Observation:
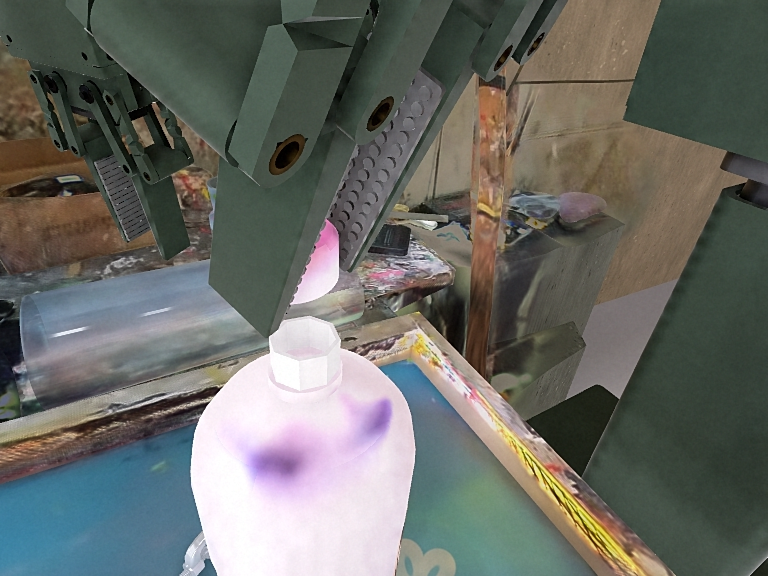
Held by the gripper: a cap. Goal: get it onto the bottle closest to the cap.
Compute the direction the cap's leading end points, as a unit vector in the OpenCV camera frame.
[-0.05, 0.78, 0.63]

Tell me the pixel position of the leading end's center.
(293, 275)

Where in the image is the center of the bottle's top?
(304, 336)

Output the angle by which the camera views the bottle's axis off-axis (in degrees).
51°

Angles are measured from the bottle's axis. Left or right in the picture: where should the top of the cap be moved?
Right

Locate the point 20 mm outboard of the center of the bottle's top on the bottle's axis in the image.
(303, 283)

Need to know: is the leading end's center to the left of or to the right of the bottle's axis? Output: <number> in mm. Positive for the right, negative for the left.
-3

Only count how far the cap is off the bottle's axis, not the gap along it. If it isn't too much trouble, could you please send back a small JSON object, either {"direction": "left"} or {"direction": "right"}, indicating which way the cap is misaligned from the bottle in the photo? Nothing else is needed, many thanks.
{"direction": "left"}

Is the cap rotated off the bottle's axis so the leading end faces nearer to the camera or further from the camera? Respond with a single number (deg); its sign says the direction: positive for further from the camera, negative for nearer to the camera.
5

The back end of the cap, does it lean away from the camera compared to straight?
No

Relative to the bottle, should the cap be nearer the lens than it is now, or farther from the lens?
Nearer

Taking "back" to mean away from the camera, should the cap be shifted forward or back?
forward

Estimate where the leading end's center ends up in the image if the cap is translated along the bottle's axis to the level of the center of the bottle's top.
(295, 325)

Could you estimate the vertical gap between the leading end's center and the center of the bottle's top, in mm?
19 mm

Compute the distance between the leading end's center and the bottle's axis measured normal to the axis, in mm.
7 mm
